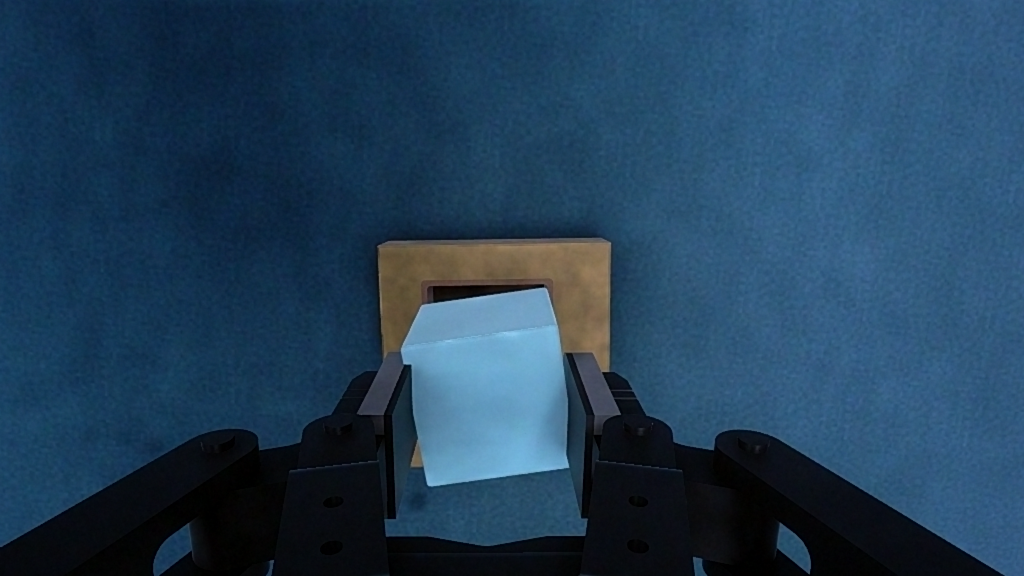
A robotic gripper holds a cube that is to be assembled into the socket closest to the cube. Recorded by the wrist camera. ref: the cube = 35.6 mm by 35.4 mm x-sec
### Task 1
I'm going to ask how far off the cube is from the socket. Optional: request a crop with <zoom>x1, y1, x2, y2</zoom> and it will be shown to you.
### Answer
<zoom>320, 220, 560, 460</zoom>
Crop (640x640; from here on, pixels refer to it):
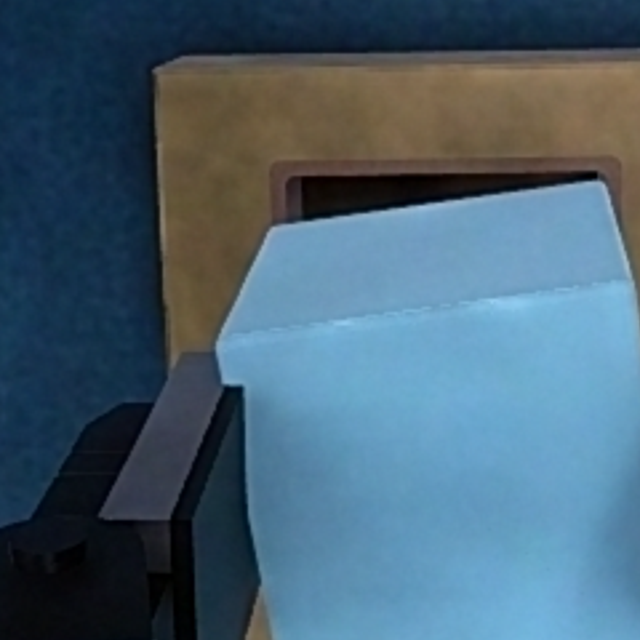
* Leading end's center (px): (461, 359)
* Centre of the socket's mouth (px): (449, 329)
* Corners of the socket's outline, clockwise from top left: (285, 176), (606, 171), (607, 477), (296, 482)
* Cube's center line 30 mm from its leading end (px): (456, 474)
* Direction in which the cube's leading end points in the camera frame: [-0.02, -0.24, 0.97]
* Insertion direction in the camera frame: [-0.02, -0.16, 0.99]

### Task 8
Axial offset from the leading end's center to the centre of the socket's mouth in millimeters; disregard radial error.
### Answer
Hard to tell when looking along the axis: about 1 to 22 mm. A look from the side would settle it.
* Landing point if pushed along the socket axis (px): (463, 316)
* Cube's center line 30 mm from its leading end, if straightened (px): (455, 446)

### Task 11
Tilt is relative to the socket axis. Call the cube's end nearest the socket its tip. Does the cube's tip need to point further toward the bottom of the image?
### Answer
Yes

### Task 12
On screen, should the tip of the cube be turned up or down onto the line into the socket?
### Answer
down

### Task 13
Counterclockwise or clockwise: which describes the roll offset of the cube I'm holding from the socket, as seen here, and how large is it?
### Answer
Counterclockwise, 7°.

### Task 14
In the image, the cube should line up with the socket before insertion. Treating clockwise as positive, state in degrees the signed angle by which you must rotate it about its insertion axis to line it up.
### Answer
+7°

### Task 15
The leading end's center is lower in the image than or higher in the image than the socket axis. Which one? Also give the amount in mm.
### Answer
Higher, 1.5 mm

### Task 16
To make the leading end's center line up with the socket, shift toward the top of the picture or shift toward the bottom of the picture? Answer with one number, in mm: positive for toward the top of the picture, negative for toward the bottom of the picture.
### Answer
-1.5
